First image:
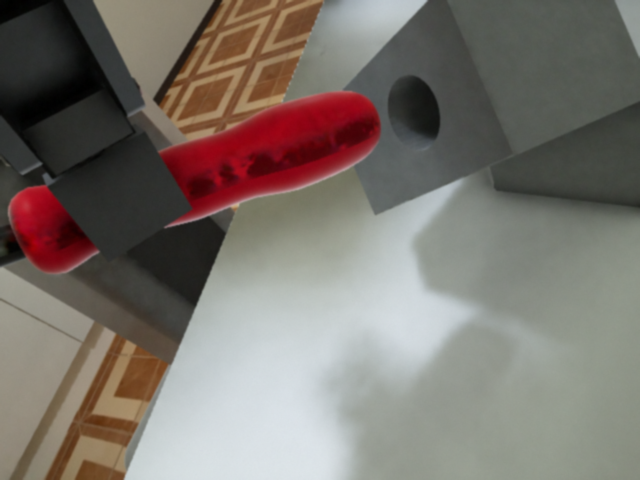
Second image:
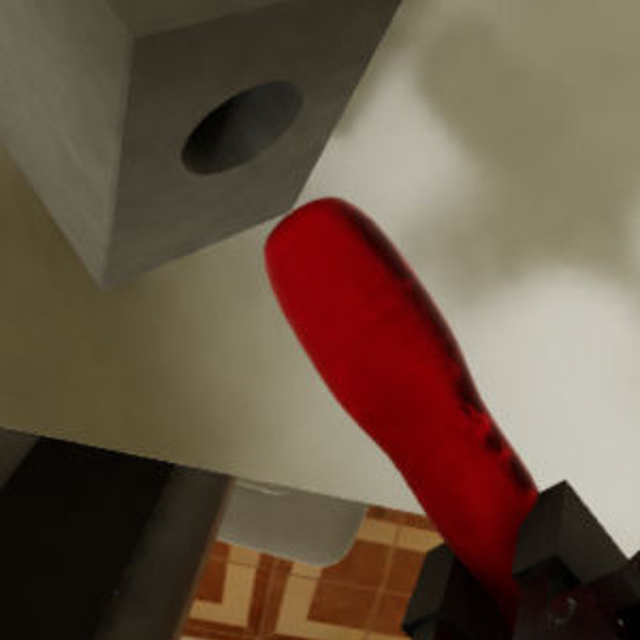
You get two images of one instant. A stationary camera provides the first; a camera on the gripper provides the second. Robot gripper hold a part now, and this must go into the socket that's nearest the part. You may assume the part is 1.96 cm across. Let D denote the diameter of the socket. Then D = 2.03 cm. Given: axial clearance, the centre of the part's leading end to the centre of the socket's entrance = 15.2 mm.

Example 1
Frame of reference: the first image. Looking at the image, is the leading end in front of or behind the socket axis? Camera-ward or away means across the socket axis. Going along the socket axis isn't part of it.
In front
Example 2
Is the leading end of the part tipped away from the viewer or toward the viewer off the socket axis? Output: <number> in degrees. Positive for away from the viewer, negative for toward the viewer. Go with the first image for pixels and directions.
-1
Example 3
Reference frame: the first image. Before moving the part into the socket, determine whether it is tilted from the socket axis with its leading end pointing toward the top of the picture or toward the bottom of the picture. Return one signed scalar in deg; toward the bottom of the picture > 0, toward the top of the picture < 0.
-1
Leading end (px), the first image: [369, 119]
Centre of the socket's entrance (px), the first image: [412, 113]
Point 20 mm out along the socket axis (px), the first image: [353, 133]
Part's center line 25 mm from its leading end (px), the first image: [283, 149]
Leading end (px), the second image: [296, 214]
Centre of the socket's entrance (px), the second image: [243, 130]
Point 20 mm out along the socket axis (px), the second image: [319, 246]
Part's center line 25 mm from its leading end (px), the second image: [393, 362]
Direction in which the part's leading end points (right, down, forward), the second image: [-0.55, -0.84, -0.05]
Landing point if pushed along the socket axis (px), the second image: [237, 124]
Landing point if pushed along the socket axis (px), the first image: [414, 105]
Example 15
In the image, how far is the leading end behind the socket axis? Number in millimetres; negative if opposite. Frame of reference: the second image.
-2.7
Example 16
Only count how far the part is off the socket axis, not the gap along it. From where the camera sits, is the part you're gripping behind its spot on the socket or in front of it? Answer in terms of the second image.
In front
